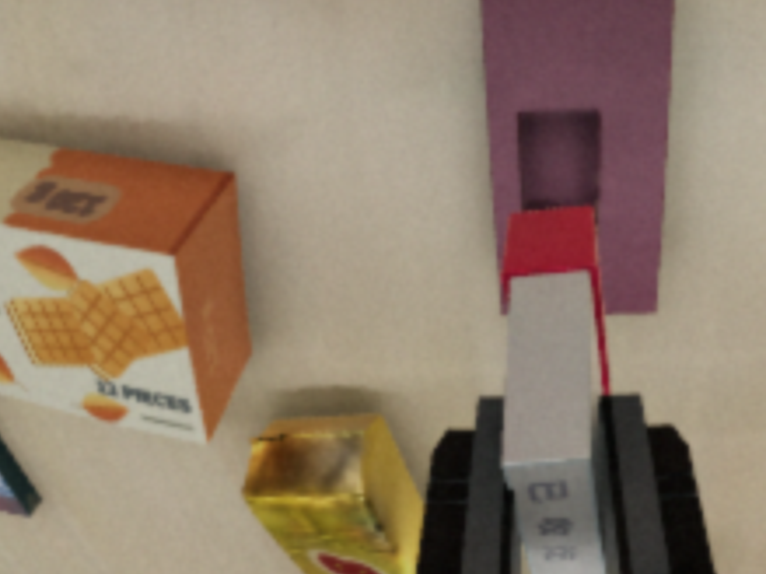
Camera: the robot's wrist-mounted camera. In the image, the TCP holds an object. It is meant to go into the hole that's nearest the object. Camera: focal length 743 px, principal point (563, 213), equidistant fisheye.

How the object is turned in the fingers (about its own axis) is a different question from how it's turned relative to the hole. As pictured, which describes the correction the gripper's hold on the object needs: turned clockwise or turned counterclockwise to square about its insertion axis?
It needs to be turned clockwise.

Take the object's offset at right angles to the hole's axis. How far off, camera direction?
7 mm too close to the camera.

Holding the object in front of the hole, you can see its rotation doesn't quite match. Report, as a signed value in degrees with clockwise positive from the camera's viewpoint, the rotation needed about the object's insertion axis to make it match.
+6 degrees

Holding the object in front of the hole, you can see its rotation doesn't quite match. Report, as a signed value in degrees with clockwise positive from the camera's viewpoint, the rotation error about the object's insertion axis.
-6 degrees
